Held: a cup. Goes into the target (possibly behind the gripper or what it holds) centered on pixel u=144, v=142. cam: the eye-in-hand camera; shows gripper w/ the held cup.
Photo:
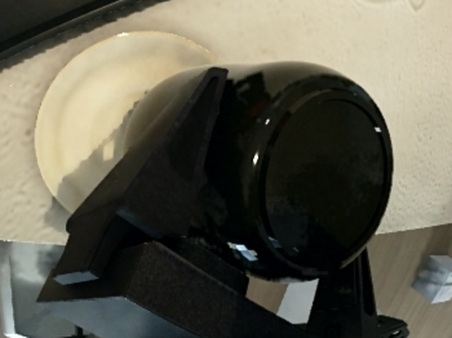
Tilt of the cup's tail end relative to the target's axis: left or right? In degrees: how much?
8 degrees right

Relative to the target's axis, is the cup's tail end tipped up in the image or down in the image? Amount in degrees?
17 degrees up

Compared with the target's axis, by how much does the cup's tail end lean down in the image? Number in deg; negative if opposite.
-17

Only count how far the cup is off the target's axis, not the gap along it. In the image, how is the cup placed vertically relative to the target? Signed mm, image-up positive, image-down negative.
-4.8 mm

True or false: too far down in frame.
True

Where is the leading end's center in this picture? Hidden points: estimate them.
(205, 155)

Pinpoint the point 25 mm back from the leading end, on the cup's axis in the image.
(230, 160)

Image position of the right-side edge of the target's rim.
(239, 128)

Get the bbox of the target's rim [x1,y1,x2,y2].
[41, 38, 238, 229]

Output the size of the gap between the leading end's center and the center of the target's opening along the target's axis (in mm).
17.9

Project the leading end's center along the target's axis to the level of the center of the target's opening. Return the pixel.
(194, 143)
